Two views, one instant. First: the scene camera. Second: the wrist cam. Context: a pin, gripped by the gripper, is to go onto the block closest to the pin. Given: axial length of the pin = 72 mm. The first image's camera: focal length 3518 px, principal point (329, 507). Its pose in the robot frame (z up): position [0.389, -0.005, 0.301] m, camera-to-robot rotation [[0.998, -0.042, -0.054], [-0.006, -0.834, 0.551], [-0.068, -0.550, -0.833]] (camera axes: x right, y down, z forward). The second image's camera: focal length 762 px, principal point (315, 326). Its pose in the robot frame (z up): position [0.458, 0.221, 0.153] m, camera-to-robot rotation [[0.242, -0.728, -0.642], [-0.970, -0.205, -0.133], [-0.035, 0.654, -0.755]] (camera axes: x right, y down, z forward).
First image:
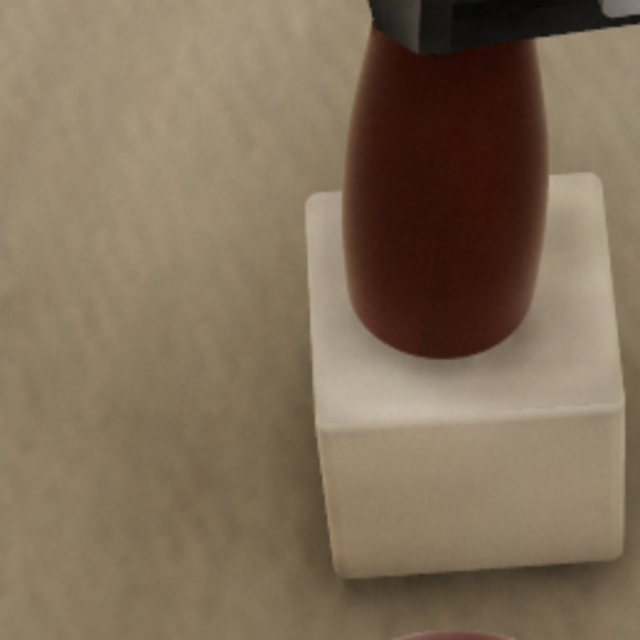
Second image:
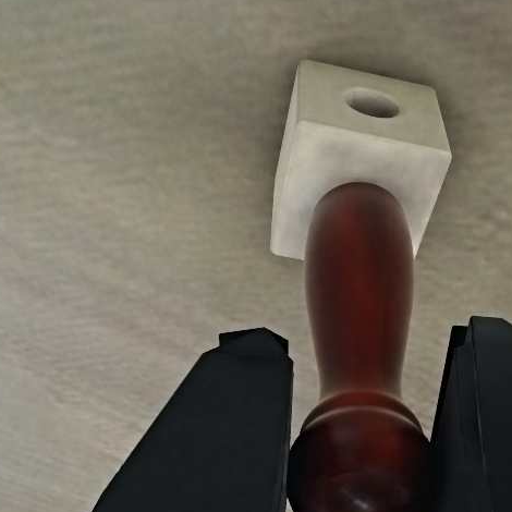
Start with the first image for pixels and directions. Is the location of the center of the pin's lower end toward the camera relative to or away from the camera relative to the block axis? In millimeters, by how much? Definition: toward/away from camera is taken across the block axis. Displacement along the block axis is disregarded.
Toward, 0.8 mm
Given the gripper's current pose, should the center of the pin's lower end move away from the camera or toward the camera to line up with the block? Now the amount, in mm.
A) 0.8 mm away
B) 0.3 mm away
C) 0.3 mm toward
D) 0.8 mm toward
A
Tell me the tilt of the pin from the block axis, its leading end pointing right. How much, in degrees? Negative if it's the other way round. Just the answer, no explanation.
-4
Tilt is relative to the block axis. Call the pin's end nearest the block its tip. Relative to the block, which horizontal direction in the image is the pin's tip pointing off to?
Left
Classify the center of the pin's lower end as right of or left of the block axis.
Left
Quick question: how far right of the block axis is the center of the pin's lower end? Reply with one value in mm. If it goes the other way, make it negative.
-1.9
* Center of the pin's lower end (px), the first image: (440, 289)
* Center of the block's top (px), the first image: (460, 291)
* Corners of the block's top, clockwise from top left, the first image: (303, 187), (600, 164), (626, 401), (314, 424)
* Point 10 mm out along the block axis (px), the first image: (456, 227)
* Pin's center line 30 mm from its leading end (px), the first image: (450, 79)
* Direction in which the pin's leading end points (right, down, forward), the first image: [0.00, 0.57, 0.82]
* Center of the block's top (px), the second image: (356, 209)
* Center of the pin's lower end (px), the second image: (358, 223)
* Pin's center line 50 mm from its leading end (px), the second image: (360, 402)
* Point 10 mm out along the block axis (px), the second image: (356, 239)
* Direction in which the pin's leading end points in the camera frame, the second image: [0.04, -0.60, 0.80]
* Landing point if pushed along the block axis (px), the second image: (358, 218)
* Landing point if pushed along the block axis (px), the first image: (441, 299)
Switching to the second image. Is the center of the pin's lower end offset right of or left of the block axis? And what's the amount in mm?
Right, 0.3 mm
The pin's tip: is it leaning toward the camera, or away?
away
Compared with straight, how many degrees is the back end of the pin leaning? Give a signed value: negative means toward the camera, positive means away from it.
-4°
